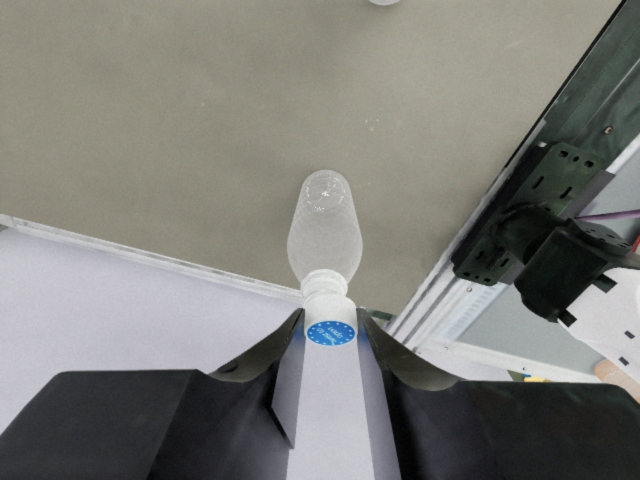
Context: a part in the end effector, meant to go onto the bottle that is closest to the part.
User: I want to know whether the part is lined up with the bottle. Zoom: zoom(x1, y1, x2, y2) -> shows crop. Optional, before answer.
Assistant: zoom(280, 270, 380, 370)
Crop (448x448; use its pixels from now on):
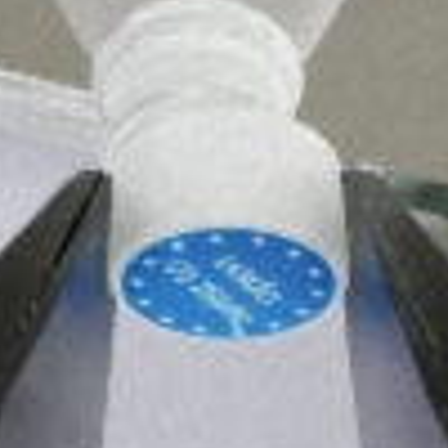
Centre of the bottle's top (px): (195, 180)
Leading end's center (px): (226, 178)
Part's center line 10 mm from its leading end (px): (227, 246)
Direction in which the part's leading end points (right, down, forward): [0.02, -0.65, 0.76]
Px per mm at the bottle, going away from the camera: 5.1
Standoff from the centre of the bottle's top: 4.7 mm
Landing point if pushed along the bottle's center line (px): (226, 152)

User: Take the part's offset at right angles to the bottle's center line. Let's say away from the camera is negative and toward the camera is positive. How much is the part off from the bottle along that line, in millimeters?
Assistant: +5.5 mm

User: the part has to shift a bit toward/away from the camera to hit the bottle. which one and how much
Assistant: away, 5.5 mm

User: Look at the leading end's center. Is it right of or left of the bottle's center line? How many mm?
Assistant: Right, 4.3 mm

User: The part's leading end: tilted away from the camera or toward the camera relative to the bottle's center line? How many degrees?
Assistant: Toward, 9°

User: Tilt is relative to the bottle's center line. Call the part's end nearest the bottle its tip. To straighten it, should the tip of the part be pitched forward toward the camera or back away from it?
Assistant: The tip should be pitched back away from the camera.
